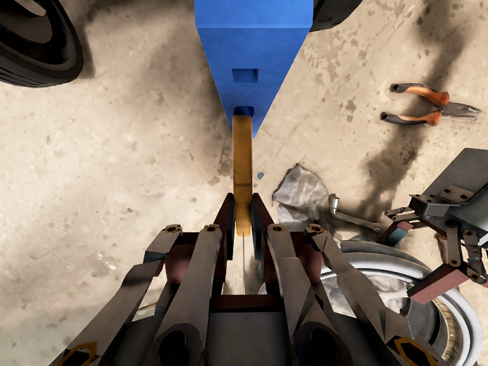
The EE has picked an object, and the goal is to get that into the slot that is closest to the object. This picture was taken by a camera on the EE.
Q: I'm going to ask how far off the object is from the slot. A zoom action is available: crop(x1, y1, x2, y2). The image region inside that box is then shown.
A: crop(150, 70, 380, 300)
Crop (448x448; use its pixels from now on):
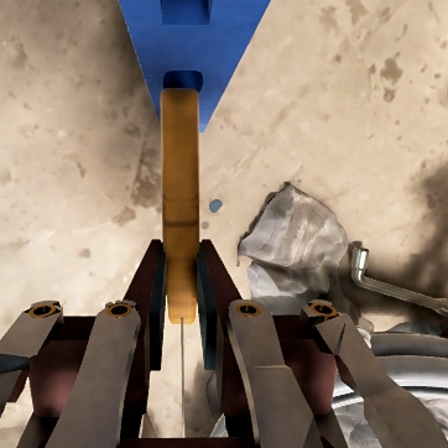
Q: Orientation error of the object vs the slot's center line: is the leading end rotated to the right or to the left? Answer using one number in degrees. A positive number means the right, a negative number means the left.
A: 0.0
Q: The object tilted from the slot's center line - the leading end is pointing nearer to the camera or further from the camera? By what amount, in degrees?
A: Further, 5.5°
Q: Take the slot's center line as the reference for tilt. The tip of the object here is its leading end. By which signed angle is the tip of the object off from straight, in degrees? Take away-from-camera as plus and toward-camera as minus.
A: +5.5°
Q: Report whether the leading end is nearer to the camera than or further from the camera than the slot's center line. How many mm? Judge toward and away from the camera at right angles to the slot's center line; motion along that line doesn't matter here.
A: Nearer, 4 mm
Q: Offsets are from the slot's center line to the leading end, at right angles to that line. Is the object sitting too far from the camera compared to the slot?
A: No
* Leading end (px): (179, 92)
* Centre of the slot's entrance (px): (182, 85)
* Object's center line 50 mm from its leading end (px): (180, 205)
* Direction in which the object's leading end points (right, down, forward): [-0.01, -1.00, -0.03]
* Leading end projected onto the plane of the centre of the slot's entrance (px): (179, 82)
